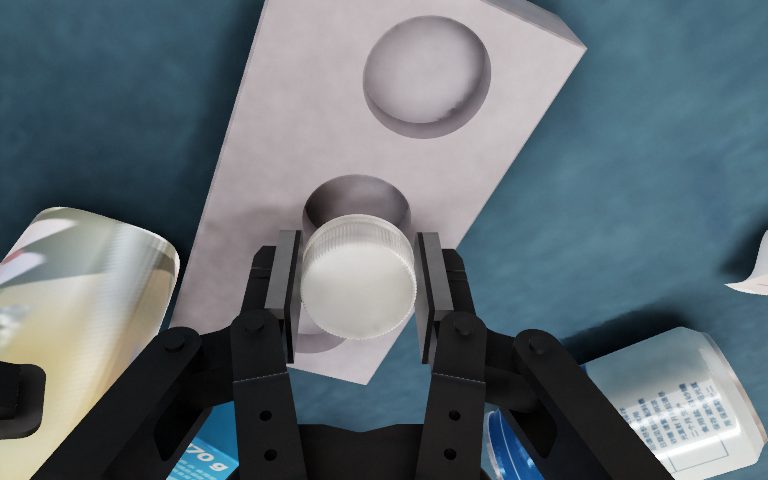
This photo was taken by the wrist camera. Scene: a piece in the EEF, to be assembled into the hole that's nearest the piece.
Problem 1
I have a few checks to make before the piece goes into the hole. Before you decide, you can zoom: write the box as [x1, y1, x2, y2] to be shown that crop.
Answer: [240, 110, 480, 350]
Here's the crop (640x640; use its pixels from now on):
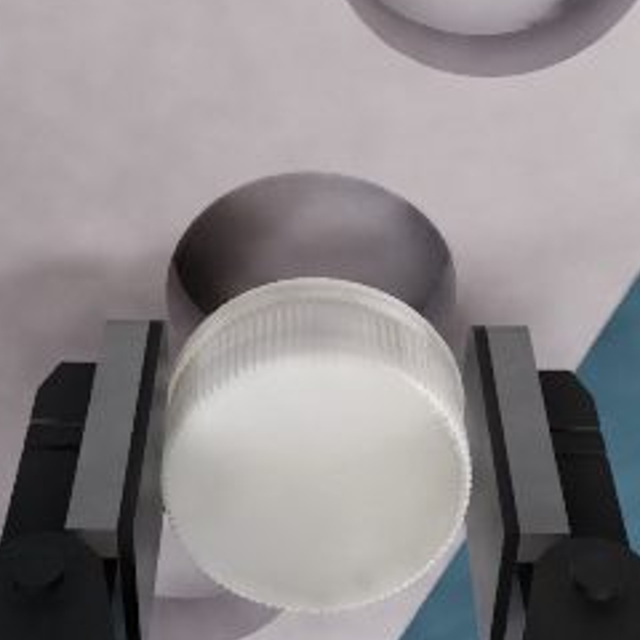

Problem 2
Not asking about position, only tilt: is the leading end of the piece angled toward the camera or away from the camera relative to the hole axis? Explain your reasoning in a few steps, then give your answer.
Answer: Leading end at (315, 412)
10 mm back along its center line: (316, 454)
If it were straight, that would be at (315, 468)
The difference has a component of 12.1 px toward the camera
At about 6.23 px/mm, that's 12.1 / 6.23 = 1.9 mm
Its back end leans asin(1.9 / 10) = 11° that way, so its leading end points away from the camera
Final answer: away

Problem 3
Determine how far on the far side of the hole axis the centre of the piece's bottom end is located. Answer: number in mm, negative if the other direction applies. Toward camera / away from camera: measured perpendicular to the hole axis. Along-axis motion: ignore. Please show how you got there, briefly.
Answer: Leading end at (315, 412), hole at (312, 295)
Gap along the axis ≈ 16.5 mm
Pushed straight in, it lands at (314, 330)
Its miss has a component of 34.8 px away from the camera
Scale that way ≈ 6.09 px/mm
Offset = 34.8 / 6.09 = 5.7 mm
Final answer: +5.7

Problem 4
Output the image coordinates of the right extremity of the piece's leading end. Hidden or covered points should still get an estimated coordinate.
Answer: (464, 410)

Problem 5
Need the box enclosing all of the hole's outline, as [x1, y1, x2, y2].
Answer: [166, 172, 456, 404]

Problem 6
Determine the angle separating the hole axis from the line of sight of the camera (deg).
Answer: 37°
